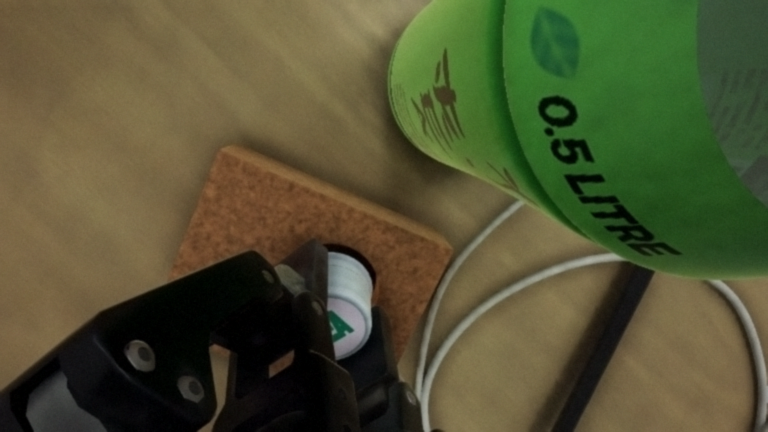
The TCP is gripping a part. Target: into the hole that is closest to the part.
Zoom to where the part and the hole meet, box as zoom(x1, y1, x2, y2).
zoom(220, 170, 430, 380)
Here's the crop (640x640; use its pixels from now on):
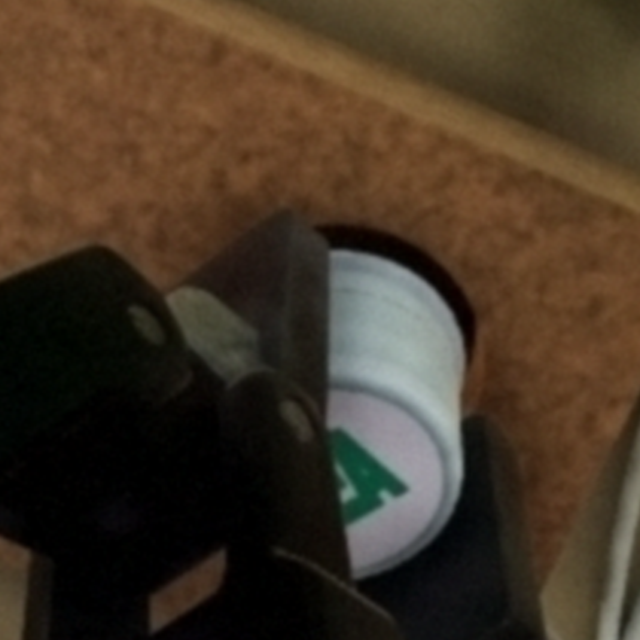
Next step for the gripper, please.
Tilt the part's rear end 13° to the near side, pivoting on its leading end. Shift the part 2.2 mm to the far side. Then slide it straight in.
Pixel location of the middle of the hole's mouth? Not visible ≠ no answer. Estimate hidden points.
(335, 368)
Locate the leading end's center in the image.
(333, 363)
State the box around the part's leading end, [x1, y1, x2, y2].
[201, 250, 464, 468]
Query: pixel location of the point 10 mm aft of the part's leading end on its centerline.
(332, 410)
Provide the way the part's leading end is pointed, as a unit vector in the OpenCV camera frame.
[-0.08, -0.43, 0.90]
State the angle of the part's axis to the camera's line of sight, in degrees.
34
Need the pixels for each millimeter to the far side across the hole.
7.4
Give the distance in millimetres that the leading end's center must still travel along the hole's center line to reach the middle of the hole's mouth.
4.1 mm
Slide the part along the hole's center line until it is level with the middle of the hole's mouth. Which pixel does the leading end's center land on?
(334, 351)
